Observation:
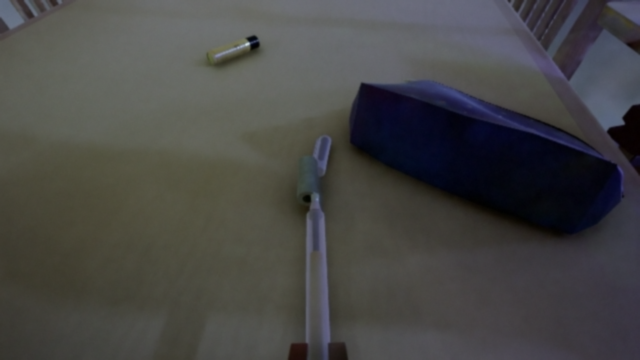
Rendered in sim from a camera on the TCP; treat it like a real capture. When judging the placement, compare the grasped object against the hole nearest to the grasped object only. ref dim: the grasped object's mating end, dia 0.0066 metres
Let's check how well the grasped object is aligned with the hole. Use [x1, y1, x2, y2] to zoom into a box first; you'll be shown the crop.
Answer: [250, 120, 360, 230]
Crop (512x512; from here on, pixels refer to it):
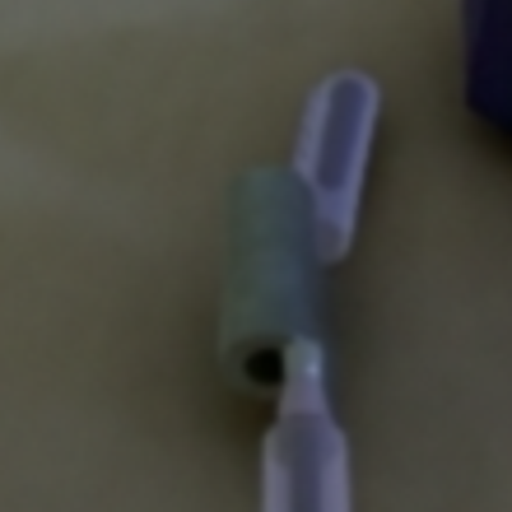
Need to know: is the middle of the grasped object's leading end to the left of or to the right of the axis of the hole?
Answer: right
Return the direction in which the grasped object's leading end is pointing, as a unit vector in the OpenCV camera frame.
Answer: [-0.03, -0.66, 0.75]
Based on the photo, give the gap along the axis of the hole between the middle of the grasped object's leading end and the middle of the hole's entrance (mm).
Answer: 10.8
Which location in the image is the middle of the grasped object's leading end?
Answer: [302, 355]
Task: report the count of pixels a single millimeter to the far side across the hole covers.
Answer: 4.7
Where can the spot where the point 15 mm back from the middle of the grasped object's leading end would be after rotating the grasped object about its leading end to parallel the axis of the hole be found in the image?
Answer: [304, 442]
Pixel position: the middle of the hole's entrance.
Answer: [269, 367]
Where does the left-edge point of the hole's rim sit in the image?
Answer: [243, 367]
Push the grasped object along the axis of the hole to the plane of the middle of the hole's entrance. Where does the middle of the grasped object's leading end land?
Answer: [301, 297]
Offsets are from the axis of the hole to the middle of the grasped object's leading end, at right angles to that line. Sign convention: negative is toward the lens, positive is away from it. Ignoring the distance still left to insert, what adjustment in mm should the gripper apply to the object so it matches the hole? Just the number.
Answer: 14.2
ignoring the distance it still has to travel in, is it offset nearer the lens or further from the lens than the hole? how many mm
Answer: nearer the lens, 14.2 mm
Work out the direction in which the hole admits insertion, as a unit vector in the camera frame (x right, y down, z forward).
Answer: [-0.02, -0.70, 0.71]
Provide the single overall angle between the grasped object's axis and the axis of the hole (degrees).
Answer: 3
